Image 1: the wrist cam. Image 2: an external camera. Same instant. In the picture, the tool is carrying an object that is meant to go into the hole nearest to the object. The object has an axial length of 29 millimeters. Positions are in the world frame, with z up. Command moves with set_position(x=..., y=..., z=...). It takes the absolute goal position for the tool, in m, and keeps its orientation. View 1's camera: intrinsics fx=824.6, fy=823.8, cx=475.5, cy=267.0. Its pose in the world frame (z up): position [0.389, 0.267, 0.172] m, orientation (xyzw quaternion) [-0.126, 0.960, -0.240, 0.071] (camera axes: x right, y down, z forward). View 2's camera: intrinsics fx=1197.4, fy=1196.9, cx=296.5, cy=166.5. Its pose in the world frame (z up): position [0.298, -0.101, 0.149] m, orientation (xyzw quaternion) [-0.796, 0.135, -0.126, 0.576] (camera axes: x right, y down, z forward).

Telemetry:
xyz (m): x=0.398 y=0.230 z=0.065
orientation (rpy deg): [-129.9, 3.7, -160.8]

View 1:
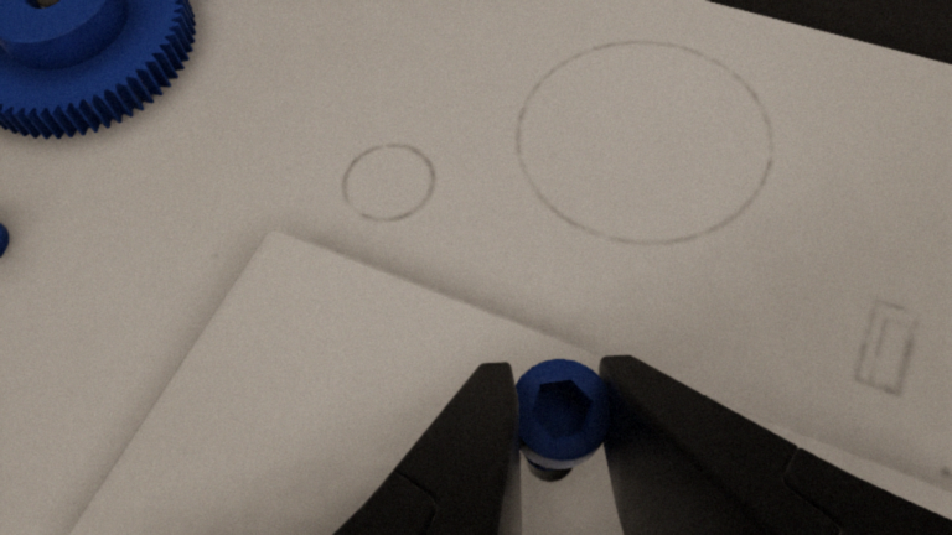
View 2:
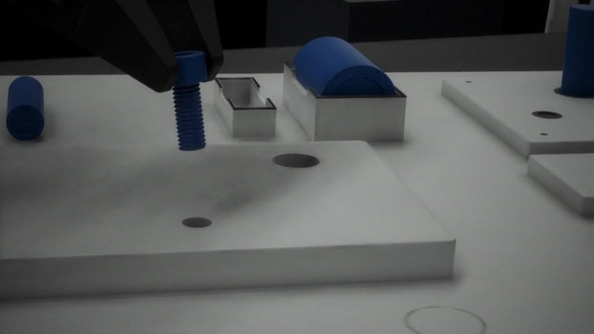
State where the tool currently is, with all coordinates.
x=0.398 y=0.230 z=0.065
